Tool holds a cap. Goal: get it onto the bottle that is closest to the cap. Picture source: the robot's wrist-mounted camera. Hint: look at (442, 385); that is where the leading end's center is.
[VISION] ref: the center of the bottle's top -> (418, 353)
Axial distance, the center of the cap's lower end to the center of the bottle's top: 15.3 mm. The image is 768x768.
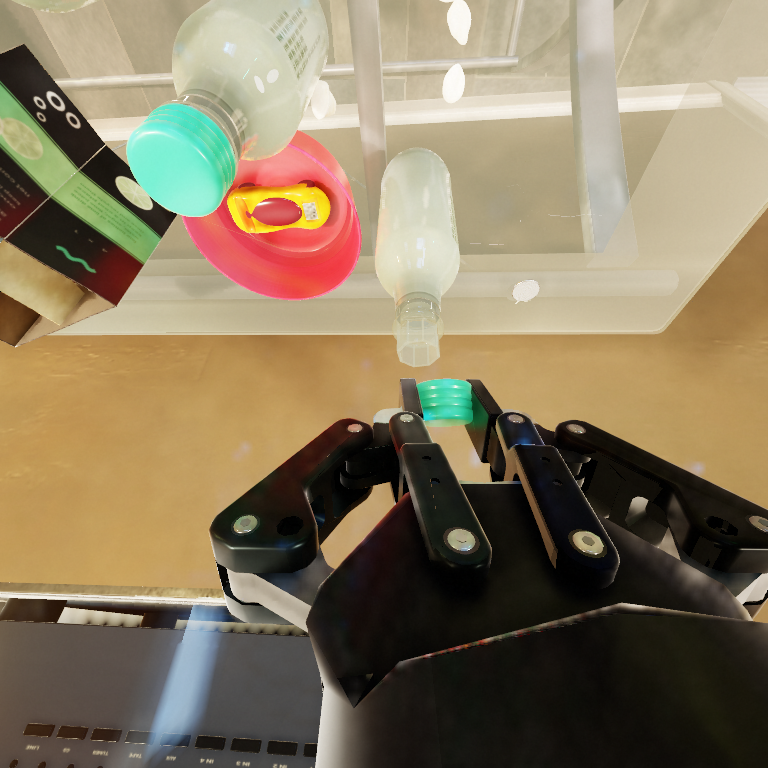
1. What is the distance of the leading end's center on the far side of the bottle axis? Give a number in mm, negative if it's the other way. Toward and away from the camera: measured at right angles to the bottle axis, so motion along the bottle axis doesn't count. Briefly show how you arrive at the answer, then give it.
Leading end at (442, 385), bottle at (418, 353)
Gap along the axis ≈ 15.3 mm
Pushed straight on, it lands at (440, 359)
Its miss has a component of 6.6 px further from the camera
Scale that way ≈ 1.35 px/mm
Offset = 6.6 / 1.35 = 4.9 mm
Answer: 4.9
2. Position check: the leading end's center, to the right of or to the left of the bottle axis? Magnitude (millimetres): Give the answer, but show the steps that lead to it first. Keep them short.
Leading end at (442, 385), bottle at (418, 353)
Gap along the axis ≈ 15.3 mm
Pushed straight on, it lands at (440, 359)
Its miss has a component of 21.7 px to the right
Scale that way ≈ 2.14 px/mm
Offset = 21.7 / 2.14 = 10.1 mm
Answer: 10.1 mm right
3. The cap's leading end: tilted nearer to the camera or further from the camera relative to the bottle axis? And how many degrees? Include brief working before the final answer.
If it were straight, the cap would be seen about 55° from end-on
It's seen about 76° from end-on
Its back end leans 76 - 55 = 21° further from the camera, so its leading end points nearer to the camera
Answer: 21° nearer
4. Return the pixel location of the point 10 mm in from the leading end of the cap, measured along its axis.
(443, 407)
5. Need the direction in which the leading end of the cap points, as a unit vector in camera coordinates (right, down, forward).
[-0.01, -0.97, 0.26]
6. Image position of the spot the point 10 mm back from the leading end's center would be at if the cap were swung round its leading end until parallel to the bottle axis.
(443, 404)
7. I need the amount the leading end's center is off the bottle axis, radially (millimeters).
11.2
